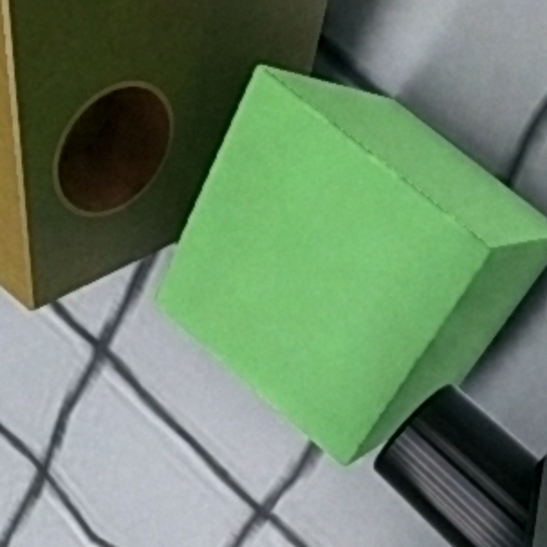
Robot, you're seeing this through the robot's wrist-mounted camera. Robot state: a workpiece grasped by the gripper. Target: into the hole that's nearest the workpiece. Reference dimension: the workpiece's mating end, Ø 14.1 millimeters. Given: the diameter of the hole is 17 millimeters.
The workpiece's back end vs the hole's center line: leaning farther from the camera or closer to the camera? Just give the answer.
Farther
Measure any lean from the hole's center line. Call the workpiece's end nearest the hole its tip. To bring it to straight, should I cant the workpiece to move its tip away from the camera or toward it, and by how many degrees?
Tip away from the camera, 2°
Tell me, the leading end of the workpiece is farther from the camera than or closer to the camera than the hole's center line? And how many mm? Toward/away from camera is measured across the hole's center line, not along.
1.1 mm farther
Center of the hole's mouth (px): (116, 152)
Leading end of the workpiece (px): (410, 424)
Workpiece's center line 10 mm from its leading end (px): (474, 482)
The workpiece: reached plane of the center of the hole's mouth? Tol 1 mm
No
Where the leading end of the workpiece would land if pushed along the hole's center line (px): (105, 176)
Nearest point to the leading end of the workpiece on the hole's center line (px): (426, 401)
